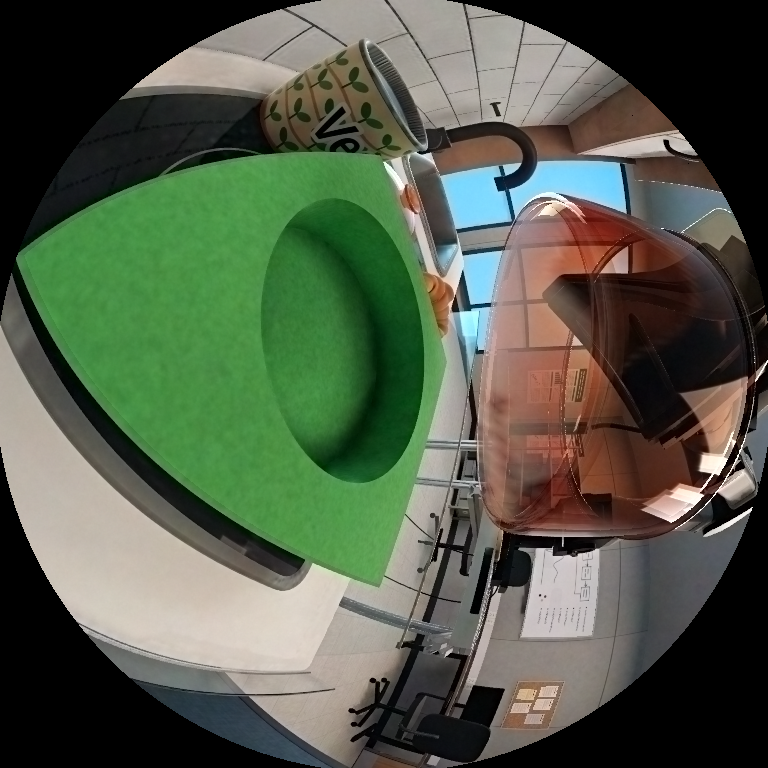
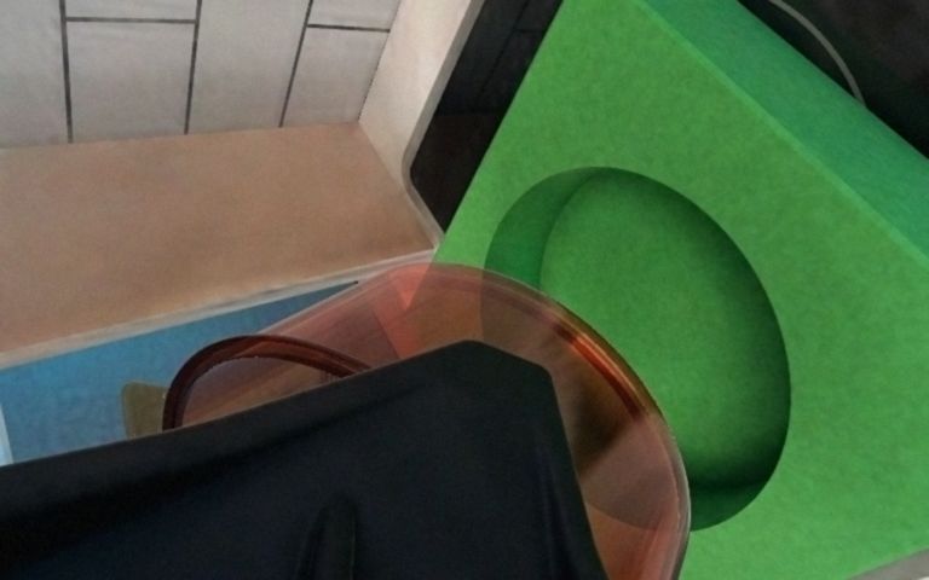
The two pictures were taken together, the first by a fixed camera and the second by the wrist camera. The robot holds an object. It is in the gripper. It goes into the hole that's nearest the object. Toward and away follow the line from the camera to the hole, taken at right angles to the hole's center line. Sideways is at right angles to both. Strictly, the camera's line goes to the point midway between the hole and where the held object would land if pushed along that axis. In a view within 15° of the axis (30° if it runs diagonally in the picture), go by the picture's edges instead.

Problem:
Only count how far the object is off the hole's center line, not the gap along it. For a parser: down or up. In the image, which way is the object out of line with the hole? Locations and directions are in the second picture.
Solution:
down

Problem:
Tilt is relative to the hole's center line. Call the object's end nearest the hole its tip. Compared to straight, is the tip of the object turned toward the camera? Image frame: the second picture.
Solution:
No

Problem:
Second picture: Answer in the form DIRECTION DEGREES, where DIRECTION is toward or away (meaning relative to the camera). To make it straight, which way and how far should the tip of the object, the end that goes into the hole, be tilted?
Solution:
toward 10.7

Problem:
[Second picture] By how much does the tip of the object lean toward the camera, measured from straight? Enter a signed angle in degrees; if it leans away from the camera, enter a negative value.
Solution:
-10.7°

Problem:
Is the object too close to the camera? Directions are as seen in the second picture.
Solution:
No.

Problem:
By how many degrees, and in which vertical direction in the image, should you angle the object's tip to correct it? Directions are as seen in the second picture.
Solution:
16.0° down

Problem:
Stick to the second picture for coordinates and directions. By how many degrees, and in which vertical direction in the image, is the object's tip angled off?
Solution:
16.0° up

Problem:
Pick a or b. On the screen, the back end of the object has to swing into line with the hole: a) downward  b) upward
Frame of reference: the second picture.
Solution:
b
